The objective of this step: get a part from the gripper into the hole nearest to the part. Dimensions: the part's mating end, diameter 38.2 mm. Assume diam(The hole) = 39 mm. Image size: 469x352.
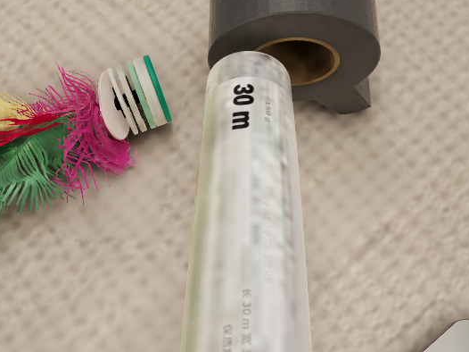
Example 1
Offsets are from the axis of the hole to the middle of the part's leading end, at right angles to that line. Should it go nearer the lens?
No
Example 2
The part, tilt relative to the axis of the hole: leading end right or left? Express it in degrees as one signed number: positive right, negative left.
-1
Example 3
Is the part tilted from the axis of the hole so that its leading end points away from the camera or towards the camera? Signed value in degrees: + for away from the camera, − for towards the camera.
20
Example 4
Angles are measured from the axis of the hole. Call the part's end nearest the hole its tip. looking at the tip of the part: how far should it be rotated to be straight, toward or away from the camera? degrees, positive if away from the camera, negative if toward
-20°
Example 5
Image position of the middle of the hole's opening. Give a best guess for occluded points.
(293, 63)
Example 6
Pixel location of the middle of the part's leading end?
(248, 82)
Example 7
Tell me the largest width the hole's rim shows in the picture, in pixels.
83 px
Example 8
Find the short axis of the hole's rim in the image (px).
43 px
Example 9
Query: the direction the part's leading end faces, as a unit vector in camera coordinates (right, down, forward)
[0.02, -0.73, 0.69]
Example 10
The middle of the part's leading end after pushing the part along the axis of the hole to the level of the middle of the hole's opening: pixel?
(248, 53)
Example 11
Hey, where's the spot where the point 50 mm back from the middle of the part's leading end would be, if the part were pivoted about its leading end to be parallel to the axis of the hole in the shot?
(248, 189)
